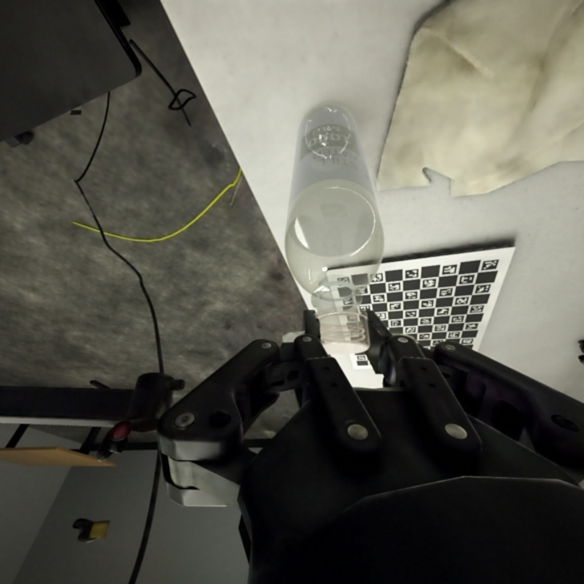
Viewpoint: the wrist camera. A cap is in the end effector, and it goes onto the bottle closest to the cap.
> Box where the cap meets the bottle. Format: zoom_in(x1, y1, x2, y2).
zoom_in(280, 270, 390, 380)
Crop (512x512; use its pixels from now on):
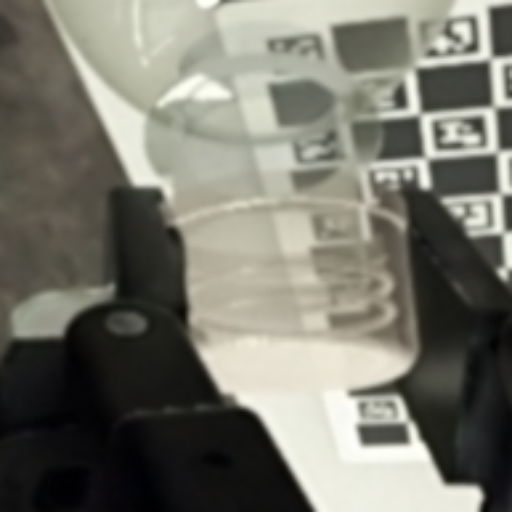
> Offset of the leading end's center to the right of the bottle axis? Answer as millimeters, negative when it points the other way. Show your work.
Leading end at (278, 215), bottle at (262, 150)
Gap along the axis ≈ 11.1 mm
Pushed straight on, it lands at (273, 146)
Its miss has a component of 11.9 px right
Scale that way ≈ 7.74 px/mm
Offset = 11.9 / 7.74 = 1.5 mm
Answer: 1.5
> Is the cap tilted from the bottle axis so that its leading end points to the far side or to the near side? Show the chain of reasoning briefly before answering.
If it were straight, the cap would be seen about 53° from end-on
It's seen about 71° from end-on
Its tail end leans 71 - 53 = 18° to the far side, so its leading end points to the near side
Answer: Near side
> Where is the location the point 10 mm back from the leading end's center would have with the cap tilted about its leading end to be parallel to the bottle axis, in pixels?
(282, 282)
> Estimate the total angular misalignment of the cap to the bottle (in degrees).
17
